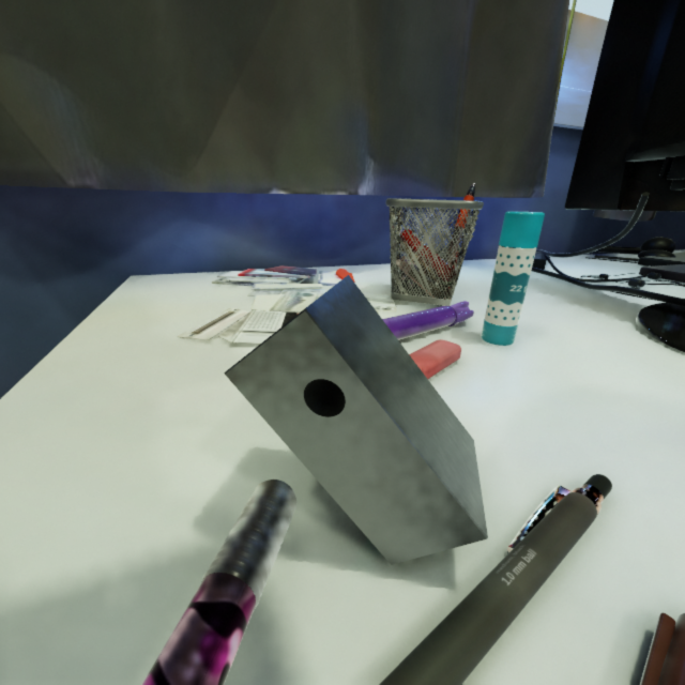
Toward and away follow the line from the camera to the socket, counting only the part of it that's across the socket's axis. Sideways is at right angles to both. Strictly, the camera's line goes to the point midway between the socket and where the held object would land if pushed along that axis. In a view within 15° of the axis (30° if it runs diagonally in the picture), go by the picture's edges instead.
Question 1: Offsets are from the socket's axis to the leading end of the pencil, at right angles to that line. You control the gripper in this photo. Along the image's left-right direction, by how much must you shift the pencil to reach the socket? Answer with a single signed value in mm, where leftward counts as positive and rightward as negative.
+1.7 mm
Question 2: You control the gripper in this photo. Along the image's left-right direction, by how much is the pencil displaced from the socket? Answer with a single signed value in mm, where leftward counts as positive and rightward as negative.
-1.7 mm
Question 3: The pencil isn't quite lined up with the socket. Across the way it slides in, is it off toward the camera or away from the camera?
away
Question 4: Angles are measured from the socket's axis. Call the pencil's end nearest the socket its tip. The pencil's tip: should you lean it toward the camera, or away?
toward
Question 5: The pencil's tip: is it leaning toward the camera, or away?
away
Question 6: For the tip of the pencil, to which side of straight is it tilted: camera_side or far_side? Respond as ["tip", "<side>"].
["tip", "far_side"]
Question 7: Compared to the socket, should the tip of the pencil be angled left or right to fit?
Right.
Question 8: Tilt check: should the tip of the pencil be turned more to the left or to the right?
right
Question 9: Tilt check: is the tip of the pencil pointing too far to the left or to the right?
left
